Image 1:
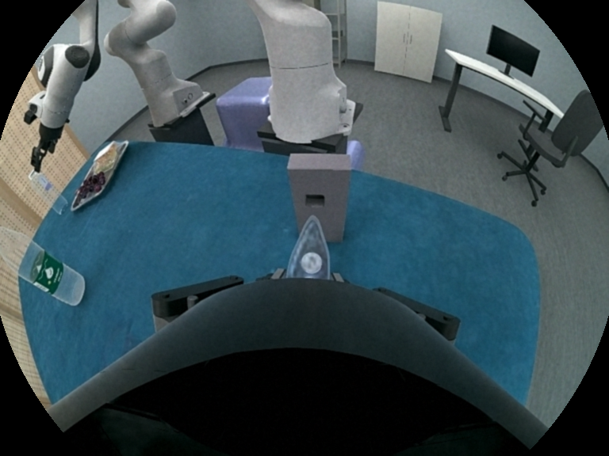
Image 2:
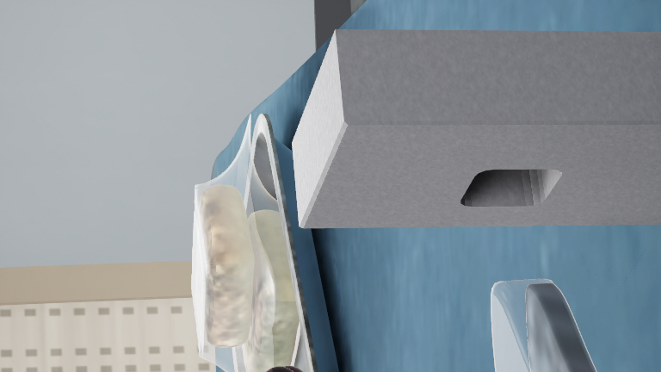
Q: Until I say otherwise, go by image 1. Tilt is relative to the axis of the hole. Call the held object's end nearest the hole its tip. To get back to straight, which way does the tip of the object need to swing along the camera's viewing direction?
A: Away from the camera

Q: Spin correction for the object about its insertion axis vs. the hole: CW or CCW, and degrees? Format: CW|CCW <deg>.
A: CCW 5.9

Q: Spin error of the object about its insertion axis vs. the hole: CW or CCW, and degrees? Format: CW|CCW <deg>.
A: CW 5.9

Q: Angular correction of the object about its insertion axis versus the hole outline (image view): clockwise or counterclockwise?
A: counterclockwise
